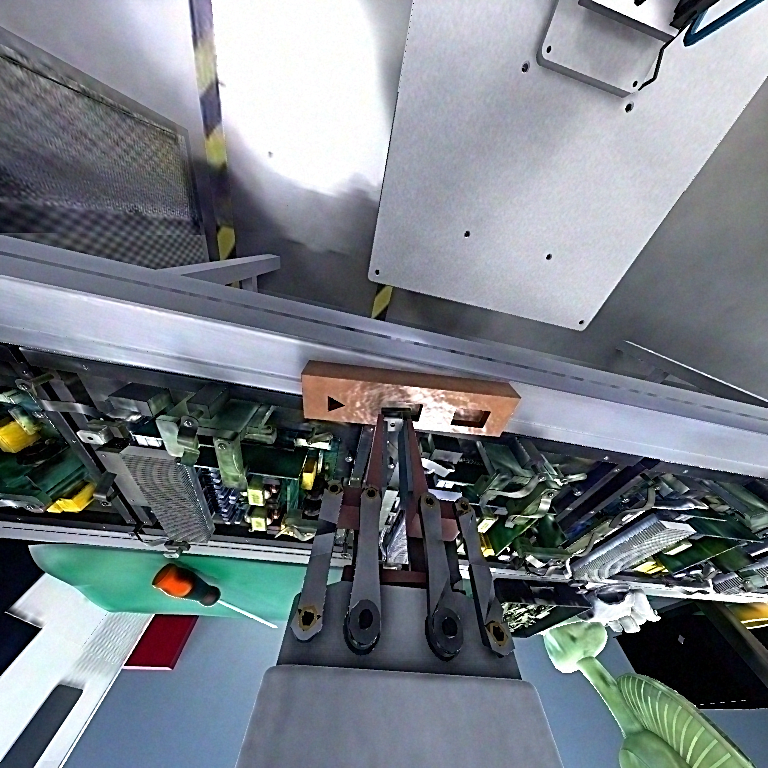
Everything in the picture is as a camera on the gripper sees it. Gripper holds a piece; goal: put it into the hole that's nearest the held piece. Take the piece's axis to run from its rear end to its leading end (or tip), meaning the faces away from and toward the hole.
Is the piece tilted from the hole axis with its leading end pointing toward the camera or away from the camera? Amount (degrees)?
away, 3.7°

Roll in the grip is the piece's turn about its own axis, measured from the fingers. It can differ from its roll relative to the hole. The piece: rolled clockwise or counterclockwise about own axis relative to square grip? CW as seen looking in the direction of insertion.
counterclockwise

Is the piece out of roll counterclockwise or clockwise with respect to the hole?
counterclockwise

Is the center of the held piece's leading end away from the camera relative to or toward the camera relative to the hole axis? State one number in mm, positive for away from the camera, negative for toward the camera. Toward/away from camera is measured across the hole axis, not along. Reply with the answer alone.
-0.9

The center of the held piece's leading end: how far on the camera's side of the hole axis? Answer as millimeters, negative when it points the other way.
0.9

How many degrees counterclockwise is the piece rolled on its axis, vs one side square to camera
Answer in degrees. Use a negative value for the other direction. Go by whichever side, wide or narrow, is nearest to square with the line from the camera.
-4.0

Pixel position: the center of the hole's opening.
(403, 411)

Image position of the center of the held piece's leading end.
(395, 414)

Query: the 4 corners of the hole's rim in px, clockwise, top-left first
(387, 400), (423, 404), (418, 421), (384, 418)

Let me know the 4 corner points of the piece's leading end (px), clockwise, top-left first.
(381, 407), (410, 407), (409, 420), (381, 420)

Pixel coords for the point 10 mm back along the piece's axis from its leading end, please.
(396, 421)

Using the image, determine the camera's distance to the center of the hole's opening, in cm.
18.8 cm

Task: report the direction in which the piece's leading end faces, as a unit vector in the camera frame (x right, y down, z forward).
[0.01, -0.49, 0.87]

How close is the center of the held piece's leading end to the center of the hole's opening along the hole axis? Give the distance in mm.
3.4 mm

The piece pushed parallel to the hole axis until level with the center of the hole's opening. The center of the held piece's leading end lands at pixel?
(395, 411)

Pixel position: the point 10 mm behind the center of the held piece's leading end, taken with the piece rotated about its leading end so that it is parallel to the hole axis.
(396, 422)

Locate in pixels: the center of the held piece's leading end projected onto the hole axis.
(403, 414)

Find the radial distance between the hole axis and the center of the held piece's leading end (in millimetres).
6.3 mm
